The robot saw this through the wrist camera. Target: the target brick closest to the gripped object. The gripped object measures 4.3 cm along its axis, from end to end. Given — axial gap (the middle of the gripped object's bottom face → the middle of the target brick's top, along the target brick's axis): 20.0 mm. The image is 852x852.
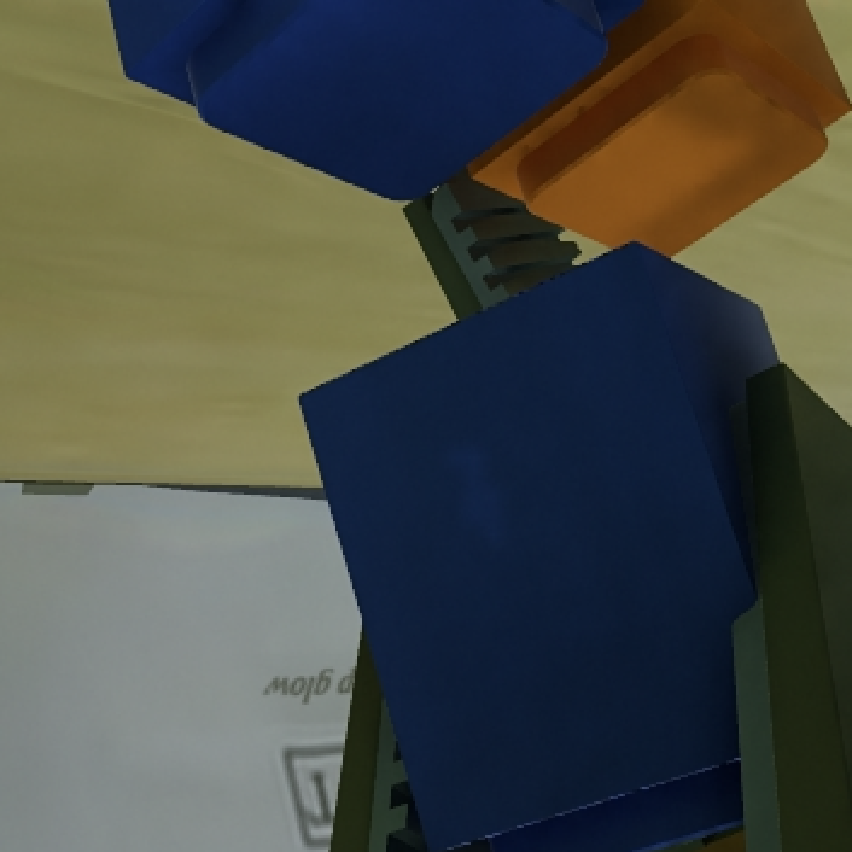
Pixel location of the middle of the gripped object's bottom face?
(545, 346)
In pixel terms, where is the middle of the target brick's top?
(411, 82)
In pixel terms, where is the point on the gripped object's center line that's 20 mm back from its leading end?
(613, 559)
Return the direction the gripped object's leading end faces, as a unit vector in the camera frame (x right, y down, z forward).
[-0.31, -0.94, 0.16]
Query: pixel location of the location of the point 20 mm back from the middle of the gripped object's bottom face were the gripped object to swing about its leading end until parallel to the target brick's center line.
(611, 550)
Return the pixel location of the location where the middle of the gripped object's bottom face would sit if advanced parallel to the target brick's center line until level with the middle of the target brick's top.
(485, 162)
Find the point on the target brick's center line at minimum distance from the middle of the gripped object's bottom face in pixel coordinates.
(474, 283)
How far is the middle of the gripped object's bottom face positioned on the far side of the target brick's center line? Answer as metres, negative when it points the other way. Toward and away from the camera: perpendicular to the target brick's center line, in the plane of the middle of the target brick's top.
0.0144
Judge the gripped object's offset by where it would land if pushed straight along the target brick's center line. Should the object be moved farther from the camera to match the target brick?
No
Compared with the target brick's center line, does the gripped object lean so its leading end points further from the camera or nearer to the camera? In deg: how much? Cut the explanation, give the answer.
nearer, 11°
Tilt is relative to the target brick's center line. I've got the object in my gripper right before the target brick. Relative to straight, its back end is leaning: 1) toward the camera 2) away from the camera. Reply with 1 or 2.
2
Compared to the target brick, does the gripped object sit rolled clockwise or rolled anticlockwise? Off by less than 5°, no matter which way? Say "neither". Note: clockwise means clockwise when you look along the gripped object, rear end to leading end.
clockwise
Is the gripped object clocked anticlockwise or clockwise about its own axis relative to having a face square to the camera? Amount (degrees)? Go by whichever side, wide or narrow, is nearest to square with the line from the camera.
anticlockwise, 22°
